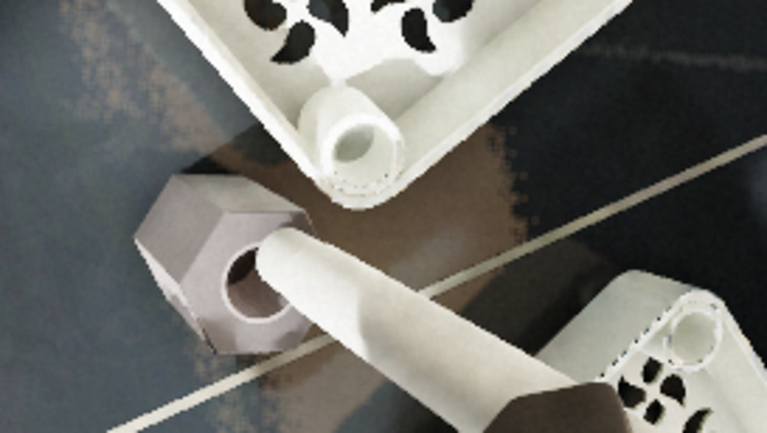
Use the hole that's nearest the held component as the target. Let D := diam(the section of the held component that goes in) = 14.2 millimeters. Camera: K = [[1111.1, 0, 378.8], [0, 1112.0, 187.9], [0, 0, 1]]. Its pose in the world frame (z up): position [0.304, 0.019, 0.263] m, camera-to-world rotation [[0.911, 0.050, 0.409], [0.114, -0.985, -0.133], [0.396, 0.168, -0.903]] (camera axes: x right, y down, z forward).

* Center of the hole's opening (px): (261, 282)
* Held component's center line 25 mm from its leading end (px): (333, 288)
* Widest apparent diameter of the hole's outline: 75 px
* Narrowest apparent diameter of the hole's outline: 68 px
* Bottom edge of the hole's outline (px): (262, 318)
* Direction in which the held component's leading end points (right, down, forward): [-0.45, -0.19, 0.87]
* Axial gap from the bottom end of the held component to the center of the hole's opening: 0.8 mm
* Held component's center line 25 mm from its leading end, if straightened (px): (325, 286)
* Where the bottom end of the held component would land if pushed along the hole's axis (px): (282, 255)
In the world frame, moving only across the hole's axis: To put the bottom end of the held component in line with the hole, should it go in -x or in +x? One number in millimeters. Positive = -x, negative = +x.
3.9
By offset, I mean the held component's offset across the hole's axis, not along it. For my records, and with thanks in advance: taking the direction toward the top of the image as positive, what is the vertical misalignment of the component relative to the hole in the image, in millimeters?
+5.4 mm
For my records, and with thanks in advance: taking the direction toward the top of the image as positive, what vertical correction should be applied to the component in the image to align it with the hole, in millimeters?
-5.4 mm
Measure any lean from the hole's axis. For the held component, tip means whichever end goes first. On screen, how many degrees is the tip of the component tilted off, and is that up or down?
2°, up
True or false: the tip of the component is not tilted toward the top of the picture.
False
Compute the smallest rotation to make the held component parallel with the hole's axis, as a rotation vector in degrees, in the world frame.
[-1, -4, 0]
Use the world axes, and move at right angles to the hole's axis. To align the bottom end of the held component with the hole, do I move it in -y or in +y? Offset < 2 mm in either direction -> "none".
-y
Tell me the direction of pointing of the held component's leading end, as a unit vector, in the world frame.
[-0.07, 0.02, -1.00]
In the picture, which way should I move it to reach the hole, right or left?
left
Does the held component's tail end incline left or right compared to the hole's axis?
Right
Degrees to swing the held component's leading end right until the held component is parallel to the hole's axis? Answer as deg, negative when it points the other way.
4
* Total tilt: 4°
